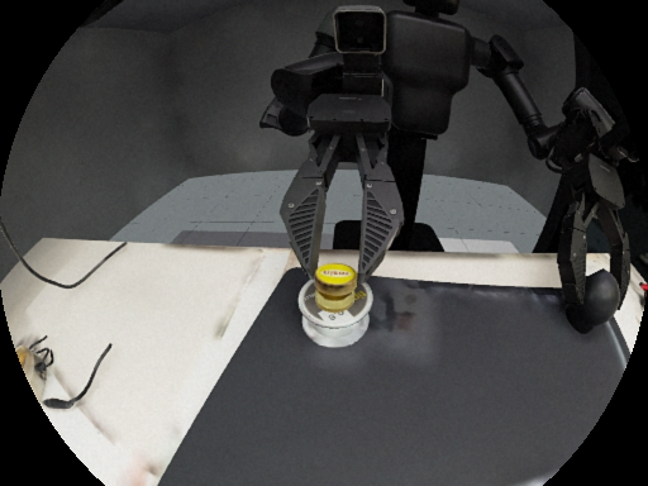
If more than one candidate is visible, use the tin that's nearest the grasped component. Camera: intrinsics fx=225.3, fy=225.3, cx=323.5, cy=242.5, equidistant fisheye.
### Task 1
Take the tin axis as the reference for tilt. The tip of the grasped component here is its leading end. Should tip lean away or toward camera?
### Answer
away

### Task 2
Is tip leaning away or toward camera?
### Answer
toward
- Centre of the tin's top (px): (334, 287)
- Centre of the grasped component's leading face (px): (335, 282)
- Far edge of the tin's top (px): (334, 274)
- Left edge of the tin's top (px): (316, 287)
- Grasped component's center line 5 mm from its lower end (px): (335, 276)
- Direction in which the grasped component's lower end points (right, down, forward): [0.00, 0.90, 0.43]
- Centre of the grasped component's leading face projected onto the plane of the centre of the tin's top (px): (335, 288)
